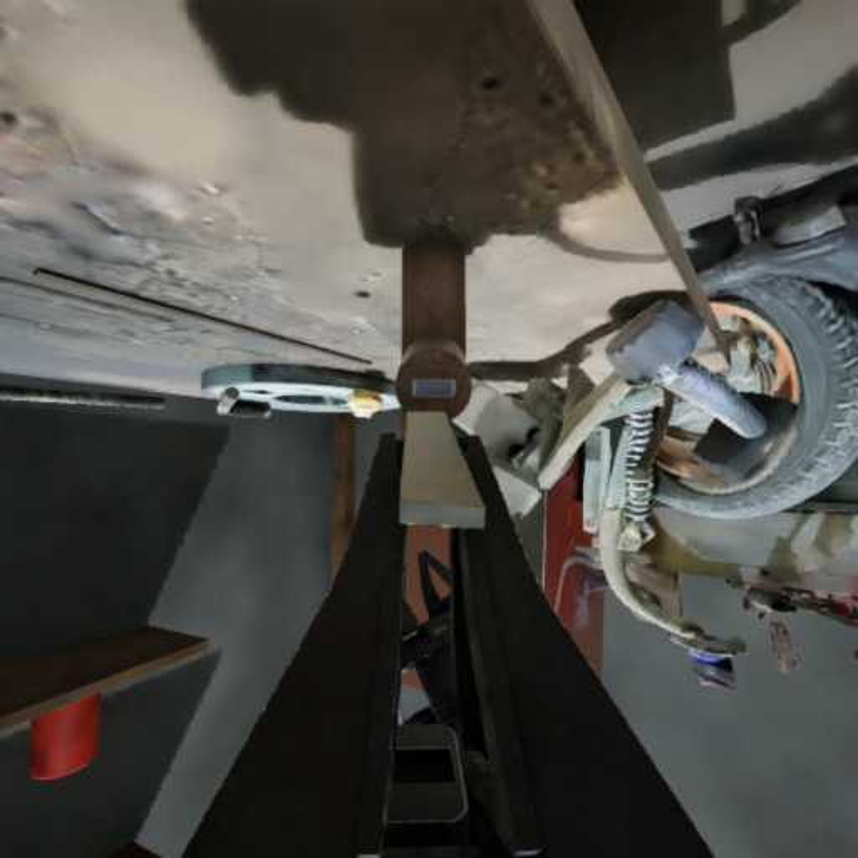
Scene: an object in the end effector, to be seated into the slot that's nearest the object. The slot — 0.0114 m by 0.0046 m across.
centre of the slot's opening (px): (433, 388)
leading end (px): (425, 418)
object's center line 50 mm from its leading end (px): (440, 509)
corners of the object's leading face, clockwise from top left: (406, 411), (445, 411), (444, 426), (406, 426)
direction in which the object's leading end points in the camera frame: [-0.05, -0.29, 0.96]
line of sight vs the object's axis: 16°

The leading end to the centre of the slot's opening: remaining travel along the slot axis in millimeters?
Can't tell exactly from nearly end-on: about 21 to 37 mm. A look from the side would help.
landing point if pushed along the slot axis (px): (427, 388)
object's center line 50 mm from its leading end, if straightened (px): (420, 522)

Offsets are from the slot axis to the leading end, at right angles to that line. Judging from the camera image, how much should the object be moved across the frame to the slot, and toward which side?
2 mm toward the right

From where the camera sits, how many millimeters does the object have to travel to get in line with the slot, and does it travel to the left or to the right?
2 mm, to the right

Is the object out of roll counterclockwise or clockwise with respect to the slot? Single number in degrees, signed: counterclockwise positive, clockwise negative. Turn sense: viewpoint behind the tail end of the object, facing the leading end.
-1

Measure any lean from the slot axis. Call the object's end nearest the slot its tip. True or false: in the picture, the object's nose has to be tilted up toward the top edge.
True

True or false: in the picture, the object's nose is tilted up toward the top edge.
False

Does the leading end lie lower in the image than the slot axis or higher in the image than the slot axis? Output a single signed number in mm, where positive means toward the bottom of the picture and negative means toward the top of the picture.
0

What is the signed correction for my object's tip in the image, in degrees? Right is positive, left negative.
3°

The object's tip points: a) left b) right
a
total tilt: 4°
